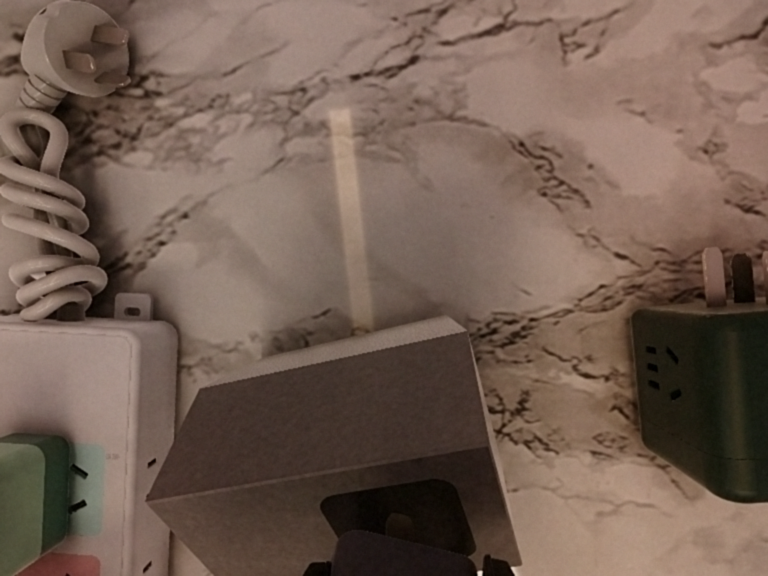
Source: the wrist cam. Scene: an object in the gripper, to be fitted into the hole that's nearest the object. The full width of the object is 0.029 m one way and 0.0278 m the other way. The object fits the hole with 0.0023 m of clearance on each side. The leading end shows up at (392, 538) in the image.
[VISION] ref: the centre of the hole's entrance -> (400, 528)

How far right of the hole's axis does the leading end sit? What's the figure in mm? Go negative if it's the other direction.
-2.0
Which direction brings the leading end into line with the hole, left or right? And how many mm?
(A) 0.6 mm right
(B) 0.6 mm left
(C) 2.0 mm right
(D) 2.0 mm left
C
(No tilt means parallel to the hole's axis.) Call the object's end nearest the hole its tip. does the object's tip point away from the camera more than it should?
yes
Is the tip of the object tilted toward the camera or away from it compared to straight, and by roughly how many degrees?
Away from the camera, 18°
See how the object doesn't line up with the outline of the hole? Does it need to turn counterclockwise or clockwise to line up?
counterclockwise
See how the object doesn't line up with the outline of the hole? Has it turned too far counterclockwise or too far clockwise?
clockwise
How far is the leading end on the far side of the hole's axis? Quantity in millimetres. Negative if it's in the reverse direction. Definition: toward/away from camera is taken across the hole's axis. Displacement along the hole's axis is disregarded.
-4.1
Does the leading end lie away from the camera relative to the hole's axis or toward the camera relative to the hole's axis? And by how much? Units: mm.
Toward, 4.1 mm
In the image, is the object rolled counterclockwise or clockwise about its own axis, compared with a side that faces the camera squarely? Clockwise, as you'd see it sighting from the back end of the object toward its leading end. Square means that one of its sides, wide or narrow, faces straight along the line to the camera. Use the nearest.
Clockwise
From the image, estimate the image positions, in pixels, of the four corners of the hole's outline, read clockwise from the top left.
(313, 498), (451, 475), (480, 556), (359, 572)
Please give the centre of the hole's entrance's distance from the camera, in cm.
13.0 cm
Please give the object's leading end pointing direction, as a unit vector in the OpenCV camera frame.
[0.02, -0.25, 0.97]
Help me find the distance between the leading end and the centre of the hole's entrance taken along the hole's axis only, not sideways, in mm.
4.9 mm
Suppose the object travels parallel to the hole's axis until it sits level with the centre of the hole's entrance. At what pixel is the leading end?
(392, 518)
